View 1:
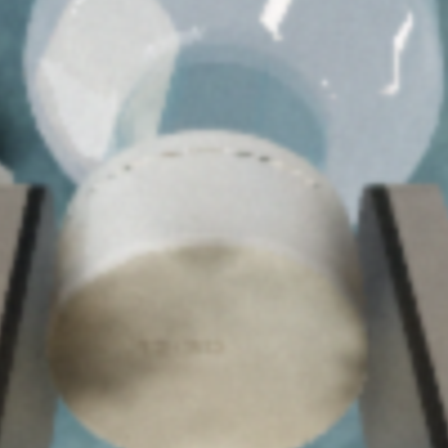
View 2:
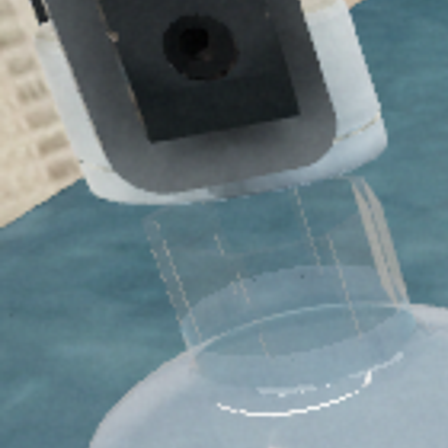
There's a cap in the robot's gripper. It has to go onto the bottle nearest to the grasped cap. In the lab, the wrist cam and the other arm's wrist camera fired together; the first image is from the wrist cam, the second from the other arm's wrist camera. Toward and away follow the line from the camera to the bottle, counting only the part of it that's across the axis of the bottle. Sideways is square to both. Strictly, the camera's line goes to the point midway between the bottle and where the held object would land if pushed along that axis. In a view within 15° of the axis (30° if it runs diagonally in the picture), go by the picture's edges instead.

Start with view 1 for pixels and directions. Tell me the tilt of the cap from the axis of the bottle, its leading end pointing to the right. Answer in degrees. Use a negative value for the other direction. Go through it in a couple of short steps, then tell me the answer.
Leading end at [206, 250]
10 mm back along its center line: [207, 315]
If it were straight, that would be at [195, 313]
The difference has a component of 11.5 px to the right
At about 9.93 px/mm, that's 11.5 / 9.93 = 1.2 mm
Its back end leans asin(1.2 / 10) = 7° that way, so its leading end points to the left
So: -7
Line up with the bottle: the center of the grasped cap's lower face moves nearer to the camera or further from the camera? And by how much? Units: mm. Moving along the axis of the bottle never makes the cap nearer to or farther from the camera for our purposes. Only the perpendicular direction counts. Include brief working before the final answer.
View 1: leading end at [206, 250], bottle at [209, 218]
View 2: leading end at [243, 164], bottle at [262, 211]
Let g be the gap along the axis, d the offset away from view 1's camera, and s the offset to the right in view 1
s ≈ 0.3 mm
In view 1 it looks 3.5 mm out along the axis: 0.62 g + 0.79 d = 3.5
In view 2 it looks 5.6 mm out along the axis: 0.93 g - 0.01 d + 0.36 s = 5.6
Solving: g = 5.9 mm, d = -0.2 mm
So: 0.2 mm further
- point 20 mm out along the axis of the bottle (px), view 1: [188, 343]
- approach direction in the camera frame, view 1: [0.11, -0.65, 0.76]
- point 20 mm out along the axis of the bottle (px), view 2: [206, 45]
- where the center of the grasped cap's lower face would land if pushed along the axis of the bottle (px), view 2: [259, 211]
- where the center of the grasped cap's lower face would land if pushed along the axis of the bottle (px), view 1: [212, 217]
